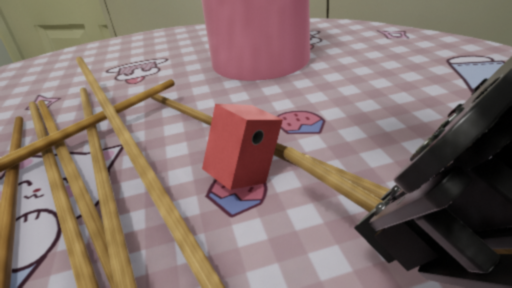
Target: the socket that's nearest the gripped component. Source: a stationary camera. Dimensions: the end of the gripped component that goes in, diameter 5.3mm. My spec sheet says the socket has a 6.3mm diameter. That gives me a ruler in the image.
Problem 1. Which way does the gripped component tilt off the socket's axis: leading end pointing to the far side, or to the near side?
near side
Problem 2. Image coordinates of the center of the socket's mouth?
(257, 137)
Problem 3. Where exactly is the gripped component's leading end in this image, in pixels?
(286, 151)
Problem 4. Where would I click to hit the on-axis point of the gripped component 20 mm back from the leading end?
(325, 175)
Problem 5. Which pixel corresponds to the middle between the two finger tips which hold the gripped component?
(383, 230)
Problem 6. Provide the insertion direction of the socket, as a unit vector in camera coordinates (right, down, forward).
[-0.66, -0.37, 0.65]
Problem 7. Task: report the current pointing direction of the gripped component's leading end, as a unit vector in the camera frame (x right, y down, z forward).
[-0.67, -0.44, 0.60]
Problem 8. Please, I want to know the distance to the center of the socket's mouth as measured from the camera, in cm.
15.3 cm
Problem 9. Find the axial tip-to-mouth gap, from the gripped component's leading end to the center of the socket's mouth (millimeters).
17
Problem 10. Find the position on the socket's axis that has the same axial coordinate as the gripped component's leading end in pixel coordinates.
(285, 152)
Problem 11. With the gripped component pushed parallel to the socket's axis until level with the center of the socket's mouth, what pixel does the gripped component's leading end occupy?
(258, 136)
